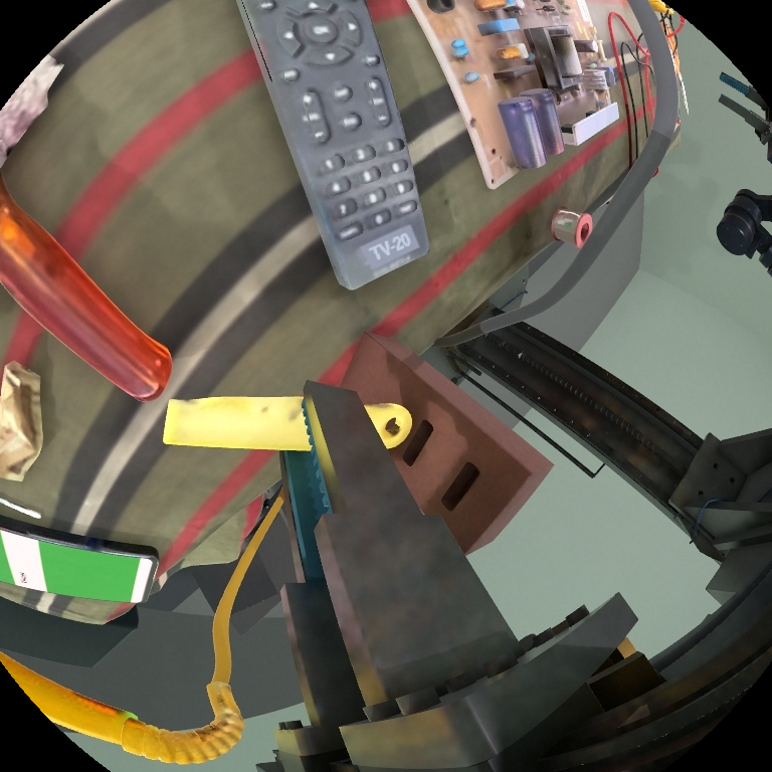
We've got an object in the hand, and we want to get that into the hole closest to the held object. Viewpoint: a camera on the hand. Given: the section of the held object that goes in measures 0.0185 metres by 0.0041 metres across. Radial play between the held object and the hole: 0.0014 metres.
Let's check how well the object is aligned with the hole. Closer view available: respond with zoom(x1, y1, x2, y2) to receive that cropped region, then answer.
zoom(240, 310, 470, 540)
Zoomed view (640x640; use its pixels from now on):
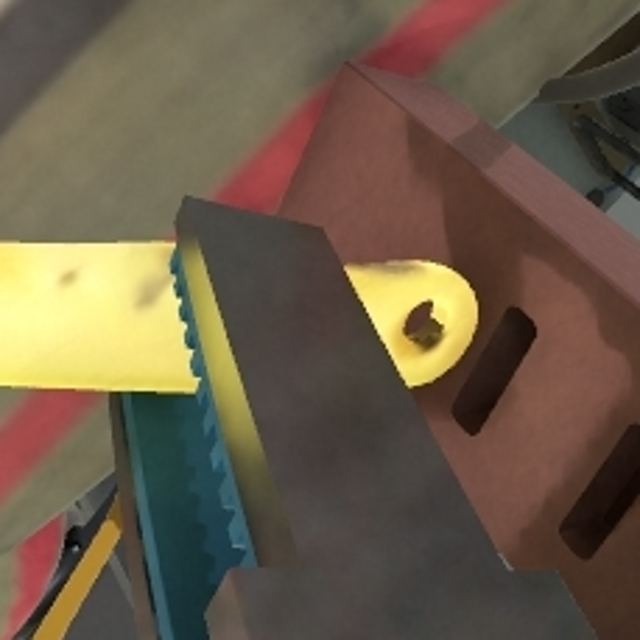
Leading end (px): (468, 327)
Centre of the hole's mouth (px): (492, 372)
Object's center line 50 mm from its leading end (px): (139, 322)
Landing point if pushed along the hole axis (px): (491, 327)
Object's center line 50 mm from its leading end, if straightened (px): (154, 317)
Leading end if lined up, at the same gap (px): (470, 373)

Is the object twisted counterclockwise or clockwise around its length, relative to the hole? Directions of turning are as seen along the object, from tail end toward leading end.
Counterclockwise

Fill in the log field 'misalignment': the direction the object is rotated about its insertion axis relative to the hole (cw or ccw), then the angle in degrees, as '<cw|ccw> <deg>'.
ccw 9

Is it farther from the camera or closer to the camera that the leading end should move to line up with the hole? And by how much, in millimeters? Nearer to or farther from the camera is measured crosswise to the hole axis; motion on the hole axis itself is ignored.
Closer, 0.2 mm

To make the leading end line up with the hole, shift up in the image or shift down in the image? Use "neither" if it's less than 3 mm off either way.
Down

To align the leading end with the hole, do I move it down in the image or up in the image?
Down

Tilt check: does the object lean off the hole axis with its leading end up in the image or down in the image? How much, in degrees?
Up, 1°

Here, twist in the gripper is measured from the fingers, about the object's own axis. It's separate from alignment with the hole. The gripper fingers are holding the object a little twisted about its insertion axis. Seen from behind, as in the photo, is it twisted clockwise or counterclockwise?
Counterclockwise

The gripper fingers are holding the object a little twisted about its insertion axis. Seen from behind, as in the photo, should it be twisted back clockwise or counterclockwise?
Clockwise

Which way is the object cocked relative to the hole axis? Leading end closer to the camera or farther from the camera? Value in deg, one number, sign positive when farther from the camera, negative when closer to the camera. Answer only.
-5

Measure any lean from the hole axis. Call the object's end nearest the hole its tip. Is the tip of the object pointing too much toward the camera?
Yes
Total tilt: 5°
